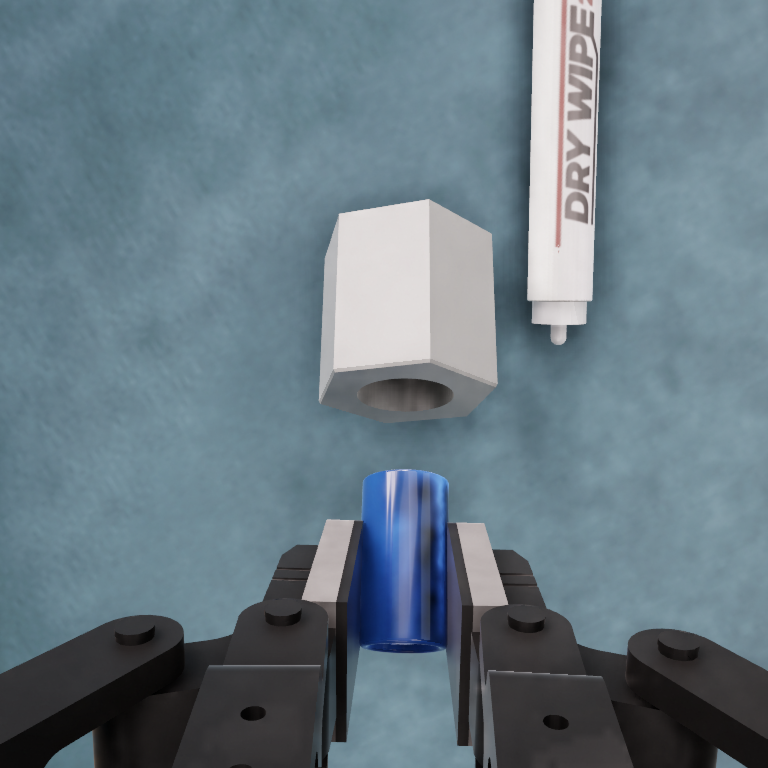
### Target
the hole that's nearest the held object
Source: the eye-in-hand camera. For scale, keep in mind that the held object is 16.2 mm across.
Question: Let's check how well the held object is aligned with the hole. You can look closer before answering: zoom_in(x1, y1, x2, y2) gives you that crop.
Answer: zoom_in(150, 348, 570, 768)
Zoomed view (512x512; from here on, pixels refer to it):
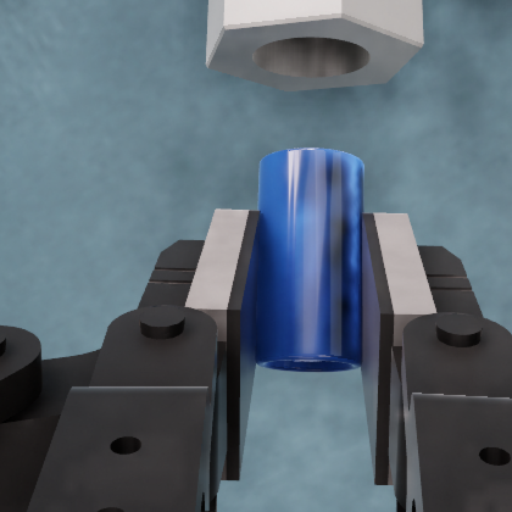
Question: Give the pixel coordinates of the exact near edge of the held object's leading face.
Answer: (311, 147)
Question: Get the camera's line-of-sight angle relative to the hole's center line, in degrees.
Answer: 70
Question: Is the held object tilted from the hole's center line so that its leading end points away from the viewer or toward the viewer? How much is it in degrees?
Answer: 4° away
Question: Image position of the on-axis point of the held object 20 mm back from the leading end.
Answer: (309, 294)
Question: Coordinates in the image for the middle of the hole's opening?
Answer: (311, 58)
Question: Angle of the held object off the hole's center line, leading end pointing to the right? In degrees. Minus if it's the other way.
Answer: 1
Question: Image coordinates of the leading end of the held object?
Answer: (311, 163)
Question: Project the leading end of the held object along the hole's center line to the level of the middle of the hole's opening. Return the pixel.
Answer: (311, 59)
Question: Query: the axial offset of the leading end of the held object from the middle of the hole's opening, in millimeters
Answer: 17.2
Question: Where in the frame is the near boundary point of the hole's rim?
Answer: (311, 37)
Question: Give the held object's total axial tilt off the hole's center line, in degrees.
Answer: 4
